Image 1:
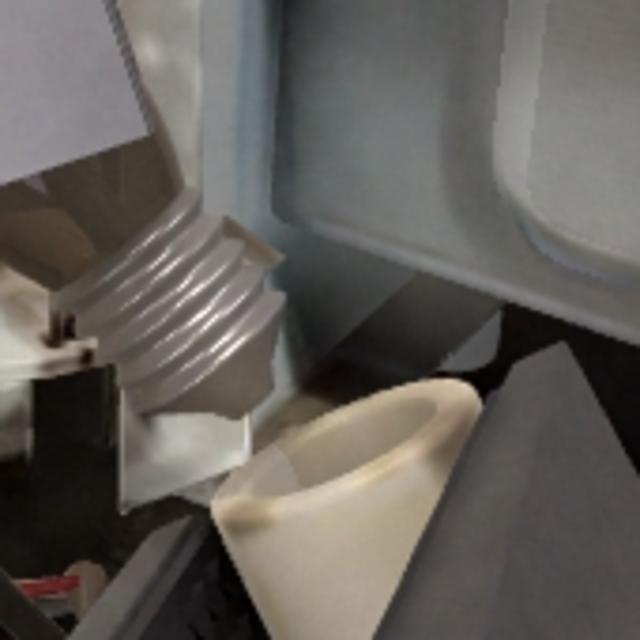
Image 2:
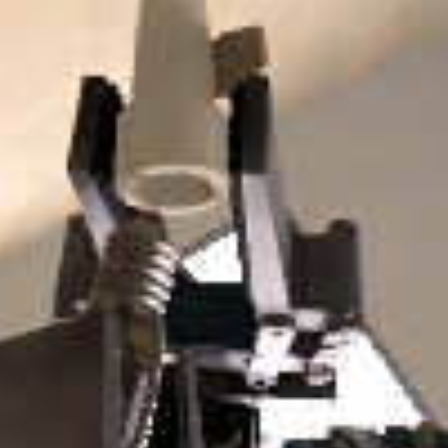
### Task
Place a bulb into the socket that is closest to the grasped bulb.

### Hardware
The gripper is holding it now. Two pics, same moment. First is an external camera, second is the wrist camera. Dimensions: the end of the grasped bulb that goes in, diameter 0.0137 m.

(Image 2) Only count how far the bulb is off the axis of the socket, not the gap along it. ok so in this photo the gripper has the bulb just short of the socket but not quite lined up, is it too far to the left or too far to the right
too far to the left

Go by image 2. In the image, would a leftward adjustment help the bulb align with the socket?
No

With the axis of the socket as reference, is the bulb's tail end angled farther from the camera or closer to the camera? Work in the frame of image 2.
Farther

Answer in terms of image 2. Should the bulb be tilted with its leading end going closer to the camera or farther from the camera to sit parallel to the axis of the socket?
Farther

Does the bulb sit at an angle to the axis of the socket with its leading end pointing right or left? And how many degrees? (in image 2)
13° right

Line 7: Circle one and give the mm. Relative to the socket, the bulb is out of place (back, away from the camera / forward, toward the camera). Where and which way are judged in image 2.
Back, away from the camera, 1.5 mm

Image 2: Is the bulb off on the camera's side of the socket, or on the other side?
the other side

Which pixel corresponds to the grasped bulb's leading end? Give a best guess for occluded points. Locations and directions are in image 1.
[255, 406]

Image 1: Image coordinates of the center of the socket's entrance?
[339, 444]

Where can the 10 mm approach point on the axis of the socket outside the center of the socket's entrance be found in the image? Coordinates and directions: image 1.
[283, 323]

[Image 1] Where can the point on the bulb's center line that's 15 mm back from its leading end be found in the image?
[126, 246]

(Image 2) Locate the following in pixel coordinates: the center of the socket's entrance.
[172, 191]

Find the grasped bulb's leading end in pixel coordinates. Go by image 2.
[149, 220]

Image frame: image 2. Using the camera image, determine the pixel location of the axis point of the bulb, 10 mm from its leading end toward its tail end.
[134, 272]

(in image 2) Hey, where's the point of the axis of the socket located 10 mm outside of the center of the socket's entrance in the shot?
[172, 242]

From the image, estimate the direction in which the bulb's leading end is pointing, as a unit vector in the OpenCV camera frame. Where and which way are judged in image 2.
[0.21, -0.85, 0.49]

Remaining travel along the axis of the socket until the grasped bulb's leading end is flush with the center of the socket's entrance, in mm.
5.1 mm

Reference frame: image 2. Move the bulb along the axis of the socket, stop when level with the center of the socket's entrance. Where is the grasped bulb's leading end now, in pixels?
[149, 194]

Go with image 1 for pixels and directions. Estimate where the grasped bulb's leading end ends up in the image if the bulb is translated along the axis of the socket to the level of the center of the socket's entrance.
[284, 467]

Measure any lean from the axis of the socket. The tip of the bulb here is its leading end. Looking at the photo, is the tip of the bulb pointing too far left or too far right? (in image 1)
It's pointing too far right.

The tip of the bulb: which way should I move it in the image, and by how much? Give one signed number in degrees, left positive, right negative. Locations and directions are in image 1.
14°
